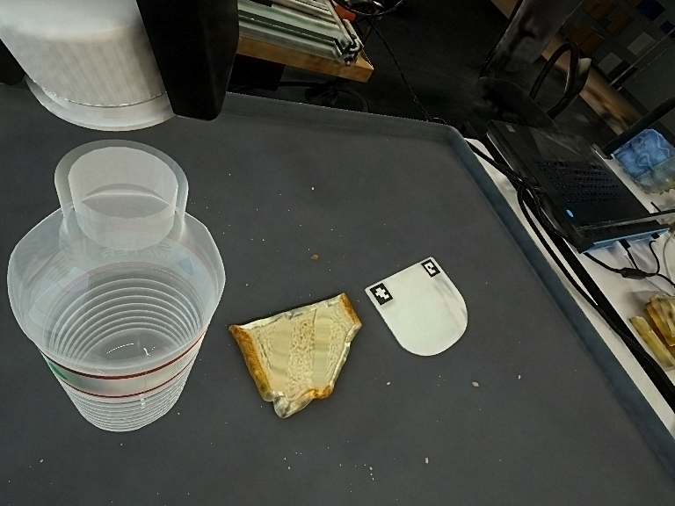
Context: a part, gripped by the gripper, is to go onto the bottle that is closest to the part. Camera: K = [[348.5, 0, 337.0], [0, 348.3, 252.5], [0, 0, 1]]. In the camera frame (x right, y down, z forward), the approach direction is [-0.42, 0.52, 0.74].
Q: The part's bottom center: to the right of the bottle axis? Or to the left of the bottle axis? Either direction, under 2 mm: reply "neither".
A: neither

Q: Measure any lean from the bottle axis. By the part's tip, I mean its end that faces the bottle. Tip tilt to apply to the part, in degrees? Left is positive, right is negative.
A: +17°

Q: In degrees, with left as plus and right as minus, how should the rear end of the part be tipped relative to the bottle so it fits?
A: -17°

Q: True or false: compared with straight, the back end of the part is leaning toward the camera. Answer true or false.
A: true

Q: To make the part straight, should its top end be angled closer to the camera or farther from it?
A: It should be angled farther from the camera.
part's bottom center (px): x=121, y=69
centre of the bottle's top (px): x=126, y=180
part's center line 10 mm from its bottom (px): x=96, y=12
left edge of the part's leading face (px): x=29, y=70
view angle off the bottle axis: 41°
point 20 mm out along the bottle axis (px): x=124, y=111
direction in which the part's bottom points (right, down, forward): [-0.19, 0.36, 0.91]
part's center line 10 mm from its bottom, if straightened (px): x=119, y=10
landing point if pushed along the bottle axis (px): x=125, y=181
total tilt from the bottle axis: 19°
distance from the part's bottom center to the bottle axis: 0.3 mm
